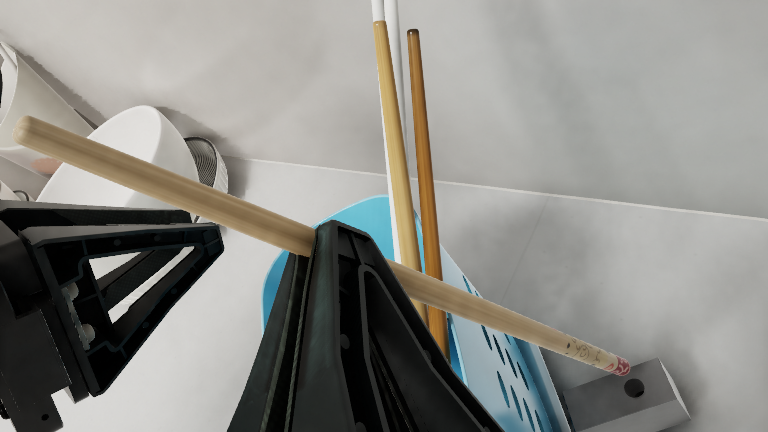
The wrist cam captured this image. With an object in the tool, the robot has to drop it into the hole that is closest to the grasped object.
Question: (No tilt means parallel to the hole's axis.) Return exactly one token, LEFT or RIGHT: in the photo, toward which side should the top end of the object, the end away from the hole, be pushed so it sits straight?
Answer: RIGHT
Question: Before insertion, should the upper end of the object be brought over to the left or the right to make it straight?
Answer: right
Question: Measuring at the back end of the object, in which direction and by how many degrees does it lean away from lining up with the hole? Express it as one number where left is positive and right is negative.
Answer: +7.1°
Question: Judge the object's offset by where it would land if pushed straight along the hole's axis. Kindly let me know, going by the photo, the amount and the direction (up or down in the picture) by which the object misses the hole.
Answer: Up, 5 mm
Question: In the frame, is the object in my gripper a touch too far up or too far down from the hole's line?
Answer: up
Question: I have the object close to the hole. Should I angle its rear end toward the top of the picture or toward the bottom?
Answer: Top
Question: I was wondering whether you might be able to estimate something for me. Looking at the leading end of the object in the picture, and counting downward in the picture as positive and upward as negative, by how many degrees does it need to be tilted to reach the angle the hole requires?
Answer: +11.3°
